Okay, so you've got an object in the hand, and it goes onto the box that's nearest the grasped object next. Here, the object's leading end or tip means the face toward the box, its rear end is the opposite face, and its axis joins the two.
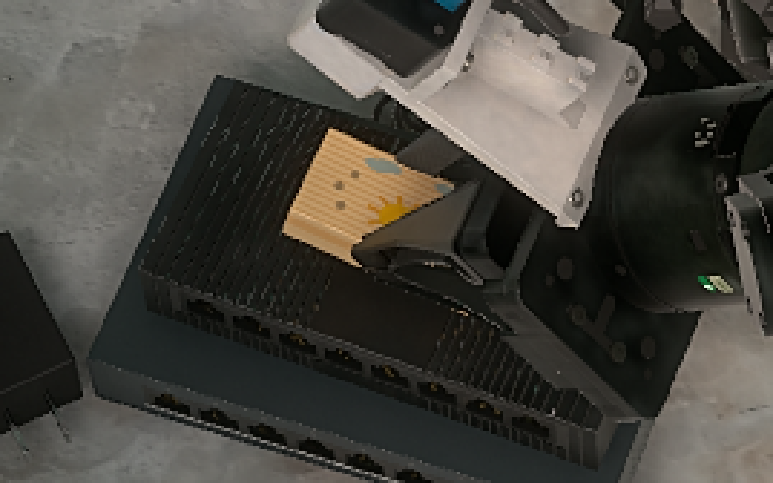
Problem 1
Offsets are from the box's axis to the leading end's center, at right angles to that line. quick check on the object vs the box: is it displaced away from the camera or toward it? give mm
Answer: away from the camera, 2.3 mm
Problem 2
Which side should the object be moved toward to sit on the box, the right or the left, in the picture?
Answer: right
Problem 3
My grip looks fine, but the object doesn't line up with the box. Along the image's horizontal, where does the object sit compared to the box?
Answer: To the left of it.
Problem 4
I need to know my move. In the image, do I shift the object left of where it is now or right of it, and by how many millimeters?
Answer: Right of it, 4.3 mm
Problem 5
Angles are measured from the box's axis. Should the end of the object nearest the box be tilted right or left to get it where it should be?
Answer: right
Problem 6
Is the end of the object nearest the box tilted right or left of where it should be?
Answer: left
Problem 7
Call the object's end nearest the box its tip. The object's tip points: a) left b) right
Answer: a
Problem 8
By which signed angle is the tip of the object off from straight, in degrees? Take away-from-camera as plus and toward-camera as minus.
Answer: +6.7°
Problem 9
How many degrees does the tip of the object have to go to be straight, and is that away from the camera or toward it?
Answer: 6.7°, toward the camera
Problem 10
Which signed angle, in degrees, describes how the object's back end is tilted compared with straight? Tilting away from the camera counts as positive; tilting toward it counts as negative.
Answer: -6.7°
